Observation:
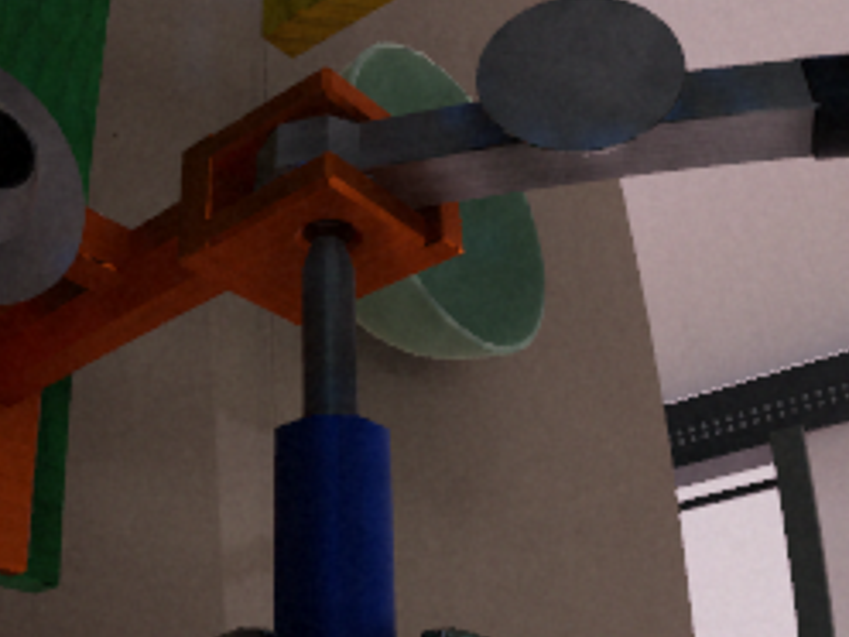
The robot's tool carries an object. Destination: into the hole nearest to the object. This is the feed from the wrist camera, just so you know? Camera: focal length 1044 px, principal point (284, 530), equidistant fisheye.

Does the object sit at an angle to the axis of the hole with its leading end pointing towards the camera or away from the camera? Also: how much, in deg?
0.1° towards

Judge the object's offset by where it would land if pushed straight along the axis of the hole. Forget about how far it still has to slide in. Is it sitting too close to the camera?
Yes

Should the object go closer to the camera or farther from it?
Farther

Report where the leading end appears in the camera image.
(327, 242)

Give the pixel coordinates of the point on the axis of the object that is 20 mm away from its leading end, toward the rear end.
(330, 398)

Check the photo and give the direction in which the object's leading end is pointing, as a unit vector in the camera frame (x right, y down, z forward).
[0.00, -0.96, 0.29]

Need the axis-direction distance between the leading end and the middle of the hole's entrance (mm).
3.7

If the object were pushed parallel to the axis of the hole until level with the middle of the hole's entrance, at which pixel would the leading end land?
(327, 215)
